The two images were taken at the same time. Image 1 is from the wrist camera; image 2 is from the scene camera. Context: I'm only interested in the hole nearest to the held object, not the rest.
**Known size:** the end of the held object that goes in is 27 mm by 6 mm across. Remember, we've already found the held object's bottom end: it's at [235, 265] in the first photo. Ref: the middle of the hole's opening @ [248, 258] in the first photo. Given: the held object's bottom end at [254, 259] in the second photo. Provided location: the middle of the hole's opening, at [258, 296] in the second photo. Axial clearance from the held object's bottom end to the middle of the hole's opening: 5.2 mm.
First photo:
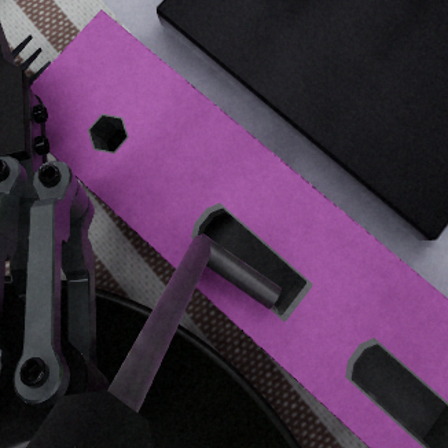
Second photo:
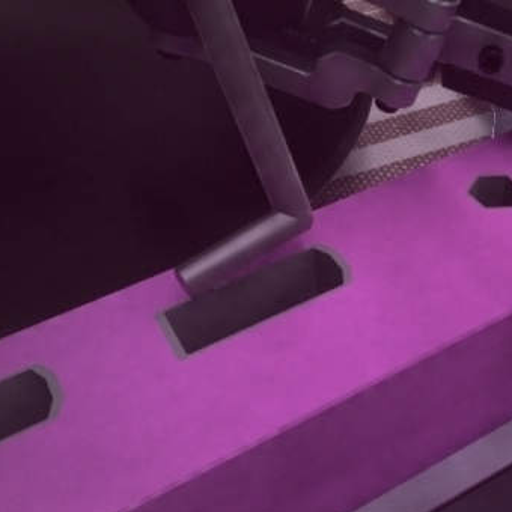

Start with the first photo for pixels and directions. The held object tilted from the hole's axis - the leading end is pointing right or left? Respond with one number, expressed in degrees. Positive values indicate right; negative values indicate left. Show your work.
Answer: Leading end at [235, 265]
50 mm back along its center line: [203, 357]
If it were straight, that would be at [231, 272]
The difference has a component of 29.6 px left
At about 4.85 px/mm, that's 29.6 / 4.85 = 6.1 mm
Its rear end leans asin(6.1 / 50) = 7° that way, so its leading end points right
Answer: +7
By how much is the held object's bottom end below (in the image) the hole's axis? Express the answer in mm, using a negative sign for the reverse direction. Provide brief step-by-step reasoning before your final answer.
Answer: Leading end at [235, 265], hole at [248, 258]
Gap along the axis ≈ 5.2 mm
Pushed straight in, it lands at [235, 265]
Its miss has a component of 6.6 px down in the image
Scale that way ≈ 3.76 px/mm
Offset = 6.6 / 3.76 = 1.8 mm
Answer: +1.8
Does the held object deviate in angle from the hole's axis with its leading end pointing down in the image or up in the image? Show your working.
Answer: Leading end at [235, 265]
50 mm back along its center line: [203, 357]
If it were straight, that would be at [231, 272]
The difference has a component of 86.0 px down in the image
At about 5.25 px/mm, that's 86.0 / 5.25 = 16.4 mm
Its rear end leans asin(16.4 / 50) = 19° that way, so its leading end points up in the image
Answer: Up
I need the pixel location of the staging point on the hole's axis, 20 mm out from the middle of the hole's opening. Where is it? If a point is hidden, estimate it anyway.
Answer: [249, 260]
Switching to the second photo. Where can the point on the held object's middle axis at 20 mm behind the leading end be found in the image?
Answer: [209, 160]
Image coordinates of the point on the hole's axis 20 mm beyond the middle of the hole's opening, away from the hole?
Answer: [242, 211]
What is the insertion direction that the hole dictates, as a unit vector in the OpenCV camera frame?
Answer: [0.04, 0.67, 0.74]
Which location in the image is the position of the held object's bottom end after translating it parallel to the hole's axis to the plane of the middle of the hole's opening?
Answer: [258, 279]
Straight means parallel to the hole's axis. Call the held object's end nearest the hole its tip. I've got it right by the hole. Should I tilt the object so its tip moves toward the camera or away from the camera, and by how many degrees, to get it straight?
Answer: Tip away from the camera, 16°
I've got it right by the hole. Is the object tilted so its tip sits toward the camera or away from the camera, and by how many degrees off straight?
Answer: Tip toward the camera, 16°
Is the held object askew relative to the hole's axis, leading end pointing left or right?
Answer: Right
